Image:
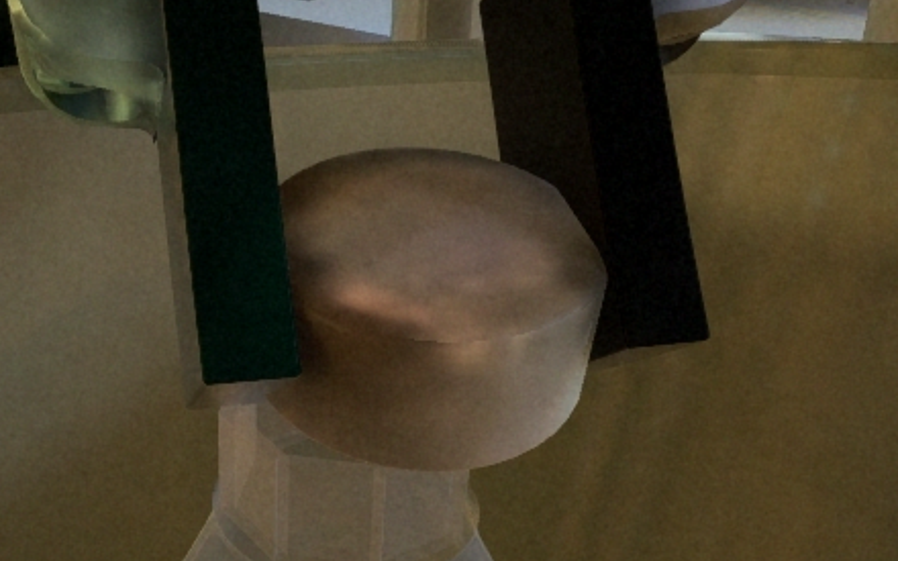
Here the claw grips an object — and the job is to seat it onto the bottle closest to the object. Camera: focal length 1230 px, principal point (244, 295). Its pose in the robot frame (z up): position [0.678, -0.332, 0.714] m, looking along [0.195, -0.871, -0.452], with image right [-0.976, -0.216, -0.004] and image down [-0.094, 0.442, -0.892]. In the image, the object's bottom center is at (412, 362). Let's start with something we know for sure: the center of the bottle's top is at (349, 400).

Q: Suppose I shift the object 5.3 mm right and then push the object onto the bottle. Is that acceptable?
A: Not yet. That move goes the wrong way. Tilt the object's back end 10° to the far side, pivoting on its bottom. Move the object 5.3 mm left. Then slide it straight on.
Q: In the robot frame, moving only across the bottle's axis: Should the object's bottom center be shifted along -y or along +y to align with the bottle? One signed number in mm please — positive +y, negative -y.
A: +1.4
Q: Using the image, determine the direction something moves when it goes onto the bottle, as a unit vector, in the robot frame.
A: [0.00, 0.00, -1.00]
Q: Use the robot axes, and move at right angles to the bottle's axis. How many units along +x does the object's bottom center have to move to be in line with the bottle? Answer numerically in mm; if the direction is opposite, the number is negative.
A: +5.2
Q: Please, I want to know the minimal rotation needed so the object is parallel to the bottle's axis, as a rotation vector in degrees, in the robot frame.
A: [10, 3, 0]
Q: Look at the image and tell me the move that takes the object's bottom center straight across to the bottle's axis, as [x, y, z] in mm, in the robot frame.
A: [5.2, 1.4, 0.0]
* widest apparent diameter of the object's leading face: 332 px
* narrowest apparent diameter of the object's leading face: 209 px
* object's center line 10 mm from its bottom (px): (422, 269)
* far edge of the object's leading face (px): (415, 267)
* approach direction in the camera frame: [0.00, 0.89, 0.45]
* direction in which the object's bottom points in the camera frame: [0.00, 0.80, 0.60]
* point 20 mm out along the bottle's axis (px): (357, 187)
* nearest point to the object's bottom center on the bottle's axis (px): (350, 364)
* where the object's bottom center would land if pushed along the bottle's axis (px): (410, 398)
